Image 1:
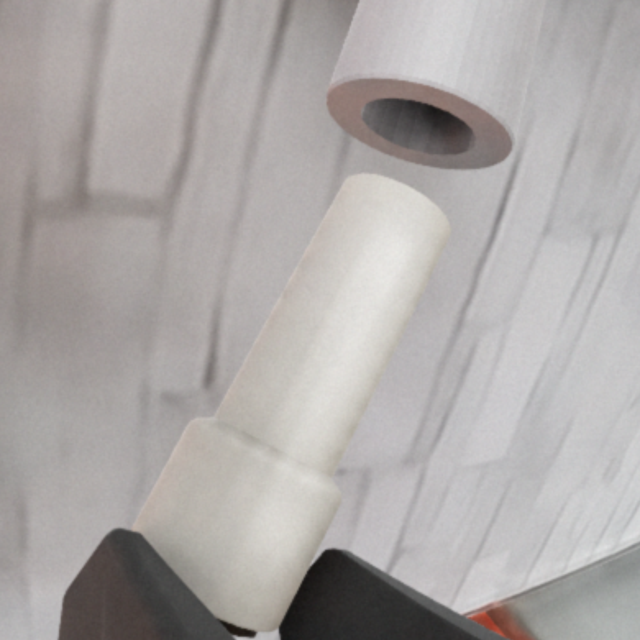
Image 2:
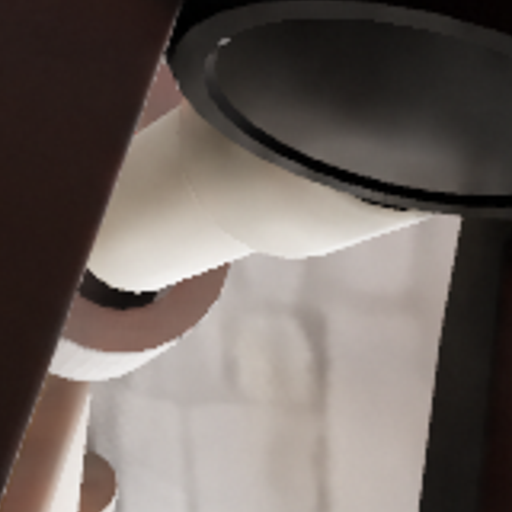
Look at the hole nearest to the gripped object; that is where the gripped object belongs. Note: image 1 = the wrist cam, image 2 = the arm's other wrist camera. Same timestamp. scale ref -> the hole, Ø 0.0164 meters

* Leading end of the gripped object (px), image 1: [398, 206]
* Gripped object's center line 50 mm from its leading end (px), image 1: [218, 551]

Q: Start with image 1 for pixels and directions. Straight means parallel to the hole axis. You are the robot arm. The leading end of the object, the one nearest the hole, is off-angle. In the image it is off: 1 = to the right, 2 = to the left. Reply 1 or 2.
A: 1

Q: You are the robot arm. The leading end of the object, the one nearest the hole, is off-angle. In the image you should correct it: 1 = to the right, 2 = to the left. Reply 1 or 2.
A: 2

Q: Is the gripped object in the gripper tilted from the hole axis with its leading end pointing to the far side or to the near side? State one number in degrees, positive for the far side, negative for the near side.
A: 5.0
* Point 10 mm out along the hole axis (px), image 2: [135, 223]
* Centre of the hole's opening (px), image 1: [418, 128]
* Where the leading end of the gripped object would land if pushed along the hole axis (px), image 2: [120, 240]
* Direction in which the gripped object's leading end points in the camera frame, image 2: [-0.45, 0.30, 0.84]
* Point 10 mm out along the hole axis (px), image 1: [399, 194]
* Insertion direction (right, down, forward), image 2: [-0.25, 0.33, 0.91]
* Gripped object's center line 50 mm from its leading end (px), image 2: [354, 106]
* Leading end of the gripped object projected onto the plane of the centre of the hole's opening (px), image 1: [420, 129]
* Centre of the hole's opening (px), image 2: [123, 240]
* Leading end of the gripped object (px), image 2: [134, 221]
